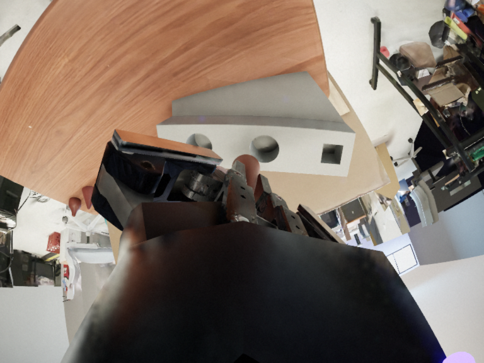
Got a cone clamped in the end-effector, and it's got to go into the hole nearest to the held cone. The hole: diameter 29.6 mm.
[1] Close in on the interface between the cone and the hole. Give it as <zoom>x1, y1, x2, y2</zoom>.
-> <zoom>190, 100, 310, 220</zoom>
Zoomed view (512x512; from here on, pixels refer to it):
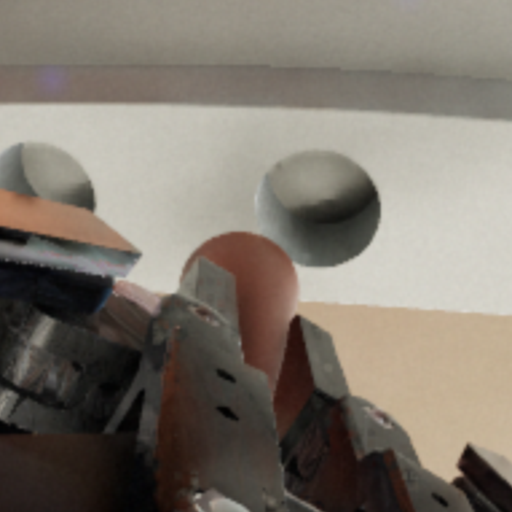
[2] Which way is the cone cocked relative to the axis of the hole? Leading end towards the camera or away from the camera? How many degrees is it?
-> Away, 13°
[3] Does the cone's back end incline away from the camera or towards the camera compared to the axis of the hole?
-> Towards
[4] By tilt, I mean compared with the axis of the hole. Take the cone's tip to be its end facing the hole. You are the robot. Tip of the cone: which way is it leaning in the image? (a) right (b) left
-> b
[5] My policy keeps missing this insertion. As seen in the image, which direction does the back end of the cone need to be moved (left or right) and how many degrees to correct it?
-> Left, 7 degrees
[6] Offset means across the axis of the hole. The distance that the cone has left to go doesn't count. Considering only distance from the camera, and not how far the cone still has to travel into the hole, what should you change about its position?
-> Move it closer to the camera
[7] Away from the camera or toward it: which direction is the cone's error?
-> Away from the camera.
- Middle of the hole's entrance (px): [317, 210]
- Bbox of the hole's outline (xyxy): [254, 149, 381, 268]
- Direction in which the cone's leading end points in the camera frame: [0.00, -0.32, 0.95]
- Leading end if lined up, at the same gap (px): [306, 272]
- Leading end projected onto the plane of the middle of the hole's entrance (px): [259, 227]
